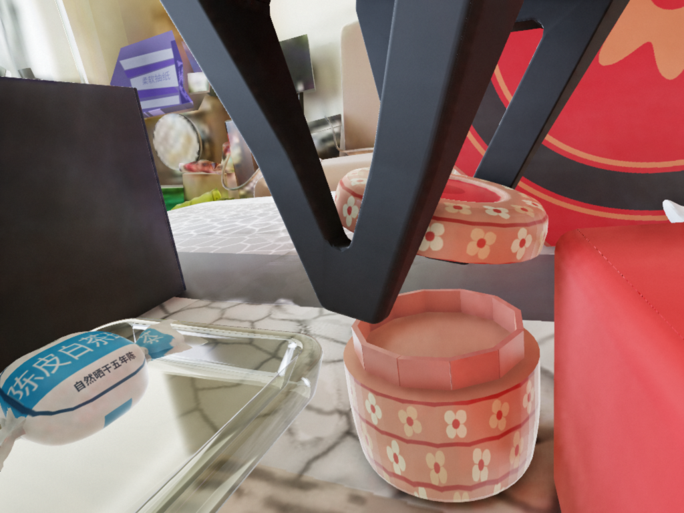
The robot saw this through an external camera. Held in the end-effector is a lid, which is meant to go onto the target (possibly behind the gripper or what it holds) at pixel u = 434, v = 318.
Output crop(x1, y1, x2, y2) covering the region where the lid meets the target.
crop(260, 120, 590, 450)
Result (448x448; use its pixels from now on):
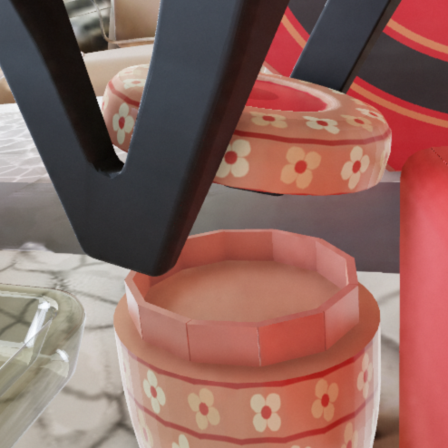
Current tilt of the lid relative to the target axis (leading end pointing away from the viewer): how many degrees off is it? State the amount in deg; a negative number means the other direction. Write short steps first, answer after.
If it were straight, the lid would be seen about 78° from end-on
It's seen about 75° from end-on
Its top leans 78 - 75 = 3° toward the viewer, so its leading end points away from the viewer
=> 3
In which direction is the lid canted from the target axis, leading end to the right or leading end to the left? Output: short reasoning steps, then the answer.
Leading end at (235, 140)
10 mm back along its center line: (248, 80)
If it were straight, that would be at (231, 79)
The difference has a component of 17.0 px to the right
At about 6.46 px/mm, that's 17.0 / 6.46 = 2.6 mm
Its top leans asin(2.6 / 10) = 15° that way, so its leading end points to the left
=> left
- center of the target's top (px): (236, 268)
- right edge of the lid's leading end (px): (378, 163)
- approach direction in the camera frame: [0.13, 0.95, 0.27]
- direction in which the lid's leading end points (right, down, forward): [-0.12, 0.92, 0.37]
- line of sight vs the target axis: 65°
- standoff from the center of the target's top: 22.7 mm
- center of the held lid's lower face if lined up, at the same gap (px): (226, 142)
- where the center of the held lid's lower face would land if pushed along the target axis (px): (245, 266)
